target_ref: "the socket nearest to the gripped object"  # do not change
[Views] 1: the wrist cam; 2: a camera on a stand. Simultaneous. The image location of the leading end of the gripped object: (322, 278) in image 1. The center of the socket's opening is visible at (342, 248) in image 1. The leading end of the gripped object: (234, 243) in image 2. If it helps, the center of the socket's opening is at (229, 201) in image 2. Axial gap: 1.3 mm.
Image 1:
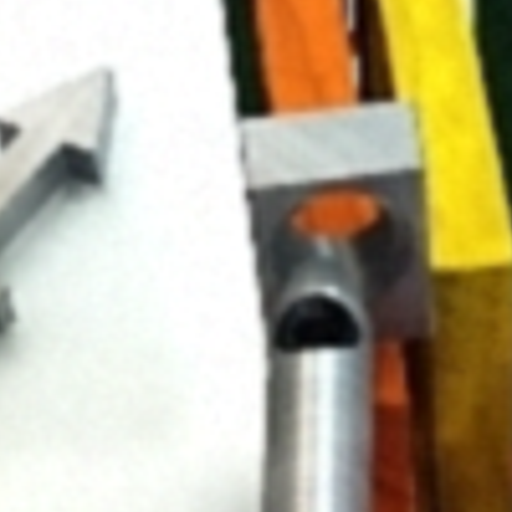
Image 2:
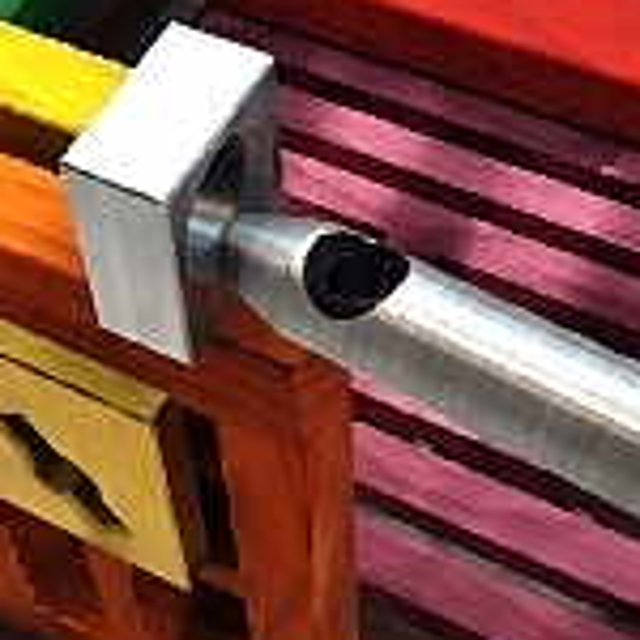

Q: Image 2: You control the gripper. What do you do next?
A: Tilt the gripped object's back end 4° toward the top of the picture and 6° away from the viewer, pivoting on its leading end. Shift the gripped object 2.4 mm toward the top of the picture. Then guide it straight in.

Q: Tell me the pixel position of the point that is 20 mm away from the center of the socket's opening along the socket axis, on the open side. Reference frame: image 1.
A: (369, 429)

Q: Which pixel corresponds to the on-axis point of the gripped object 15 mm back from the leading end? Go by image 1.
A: (318, 407)

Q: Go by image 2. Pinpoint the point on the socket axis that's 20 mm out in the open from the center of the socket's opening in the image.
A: (508, 309)

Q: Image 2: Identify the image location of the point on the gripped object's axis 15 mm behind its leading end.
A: (426, 336)

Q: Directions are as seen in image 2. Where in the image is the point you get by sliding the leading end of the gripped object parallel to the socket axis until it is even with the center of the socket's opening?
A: (217, 236)

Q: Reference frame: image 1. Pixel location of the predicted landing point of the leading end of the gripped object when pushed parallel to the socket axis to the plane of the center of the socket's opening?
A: (320, 266)

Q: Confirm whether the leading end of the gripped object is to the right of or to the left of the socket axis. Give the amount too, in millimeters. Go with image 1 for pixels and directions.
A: 1.9 mm left

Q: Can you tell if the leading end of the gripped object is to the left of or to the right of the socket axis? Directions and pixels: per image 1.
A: Left

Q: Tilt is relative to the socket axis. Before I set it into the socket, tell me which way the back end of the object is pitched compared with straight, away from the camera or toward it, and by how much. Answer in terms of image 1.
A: Toward the camera by 3°
